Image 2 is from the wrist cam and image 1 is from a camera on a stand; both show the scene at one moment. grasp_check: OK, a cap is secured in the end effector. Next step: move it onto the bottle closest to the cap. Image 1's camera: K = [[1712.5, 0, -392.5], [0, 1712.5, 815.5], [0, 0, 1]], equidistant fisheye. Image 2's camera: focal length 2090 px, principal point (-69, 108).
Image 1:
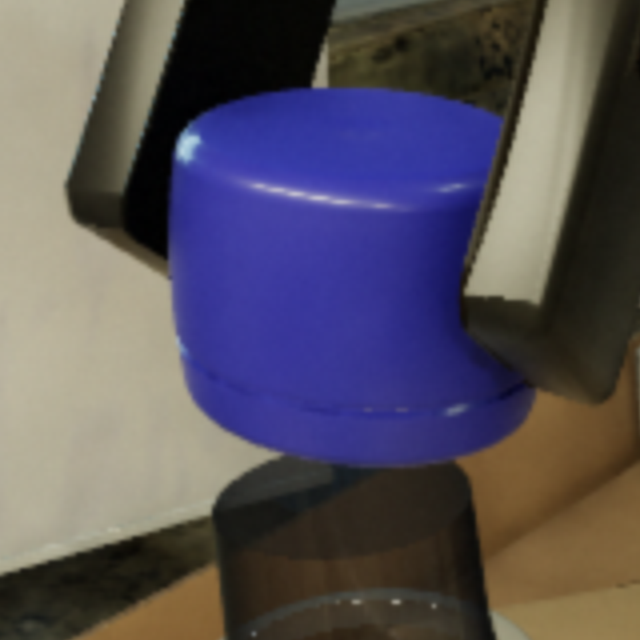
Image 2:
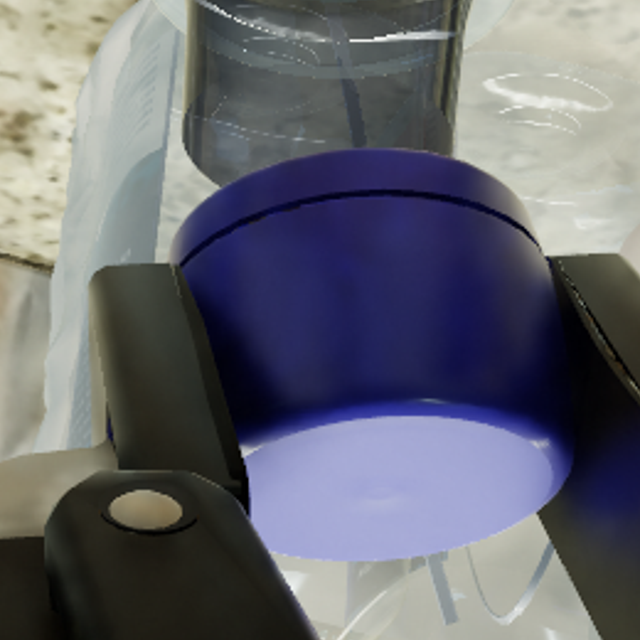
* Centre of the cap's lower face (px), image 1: (359, 388)
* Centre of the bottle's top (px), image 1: (341, 496)
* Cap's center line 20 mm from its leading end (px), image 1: (359, 152)
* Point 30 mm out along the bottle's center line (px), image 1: (283, 151)
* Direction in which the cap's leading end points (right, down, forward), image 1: [0.19, 0.78, 0.60]
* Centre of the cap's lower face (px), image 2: (346, 244)
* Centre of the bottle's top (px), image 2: (315, 143)
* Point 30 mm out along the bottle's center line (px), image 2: (294, 473)
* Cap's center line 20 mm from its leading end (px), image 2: (377, 471)
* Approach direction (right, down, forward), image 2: [0.15, -0.83, 0.54]
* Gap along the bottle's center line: 9.8 mm
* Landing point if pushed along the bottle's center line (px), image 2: (352, 142)
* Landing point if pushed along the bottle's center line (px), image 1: (374, 497)

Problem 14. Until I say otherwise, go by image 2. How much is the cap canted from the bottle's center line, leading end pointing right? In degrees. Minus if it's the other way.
-9

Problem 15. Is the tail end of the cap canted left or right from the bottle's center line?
Right

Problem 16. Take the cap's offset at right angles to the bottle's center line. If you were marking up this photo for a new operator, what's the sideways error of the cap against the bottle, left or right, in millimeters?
Right, 2.9 mm

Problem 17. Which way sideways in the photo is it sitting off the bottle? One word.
right
